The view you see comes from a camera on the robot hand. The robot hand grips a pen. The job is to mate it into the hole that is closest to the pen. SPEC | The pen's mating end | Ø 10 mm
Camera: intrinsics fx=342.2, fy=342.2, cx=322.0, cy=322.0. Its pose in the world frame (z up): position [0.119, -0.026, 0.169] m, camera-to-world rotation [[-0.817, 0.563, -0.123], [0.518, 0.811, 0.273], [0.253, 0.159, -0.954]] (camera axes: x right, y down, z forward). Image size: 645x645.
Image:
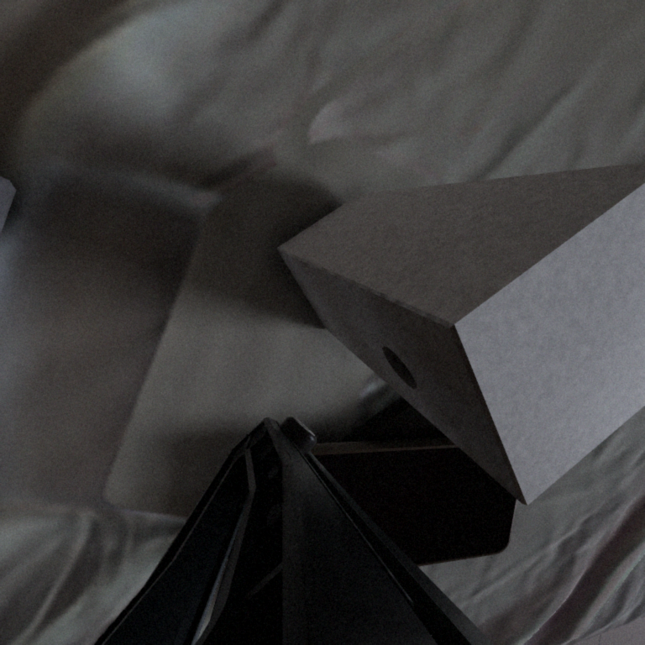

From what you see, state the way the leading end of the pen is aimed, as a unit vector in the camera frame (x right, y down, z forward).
[0.64, -0.74, 0.18]
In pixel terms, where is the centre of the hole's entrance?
(399, 367)
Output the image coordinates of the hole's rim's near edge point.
(404, 364)
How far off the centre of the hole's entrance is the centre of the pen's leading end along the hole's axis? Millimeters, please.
29.3 mm
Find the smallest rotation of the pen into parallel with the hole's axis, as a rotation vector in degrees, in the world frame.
[0, 7, -12]
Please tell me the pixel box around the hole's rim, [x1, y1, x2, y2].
[382, 346, 417, 389]
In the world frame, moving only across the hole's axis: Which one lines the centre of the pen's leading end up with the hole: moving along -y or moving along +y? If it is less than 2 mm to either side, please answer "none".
+y
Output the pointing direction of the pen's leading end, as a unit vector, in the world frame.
[-0.97, -0.22, -0.13]
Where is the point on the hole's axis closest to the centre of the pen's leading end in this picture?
(310, 433)
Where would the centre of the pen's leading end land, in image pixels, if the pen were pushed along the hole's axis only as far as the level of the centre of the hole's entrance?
(395, 359)
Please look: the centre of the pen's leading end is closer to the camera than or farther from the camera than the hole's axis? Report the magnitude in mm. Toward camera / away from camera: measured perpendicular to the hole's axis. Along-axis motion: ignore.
2.1 mm closer
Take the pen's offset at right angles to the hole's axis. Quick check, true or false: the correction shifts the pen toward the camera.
False
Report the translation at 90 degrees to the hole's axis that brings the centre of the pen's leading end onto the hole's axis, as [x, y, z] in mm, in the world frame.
[0.0, 3.1, -0.7]
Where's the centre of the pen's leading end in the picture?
(304, 426)
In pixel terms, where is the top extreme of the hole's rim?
(382, 346)
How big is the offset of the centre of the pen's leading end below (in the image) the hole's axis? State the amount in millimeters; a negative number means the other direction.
-2.4
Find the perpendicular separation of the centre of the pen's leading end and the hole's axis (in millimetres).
3.2
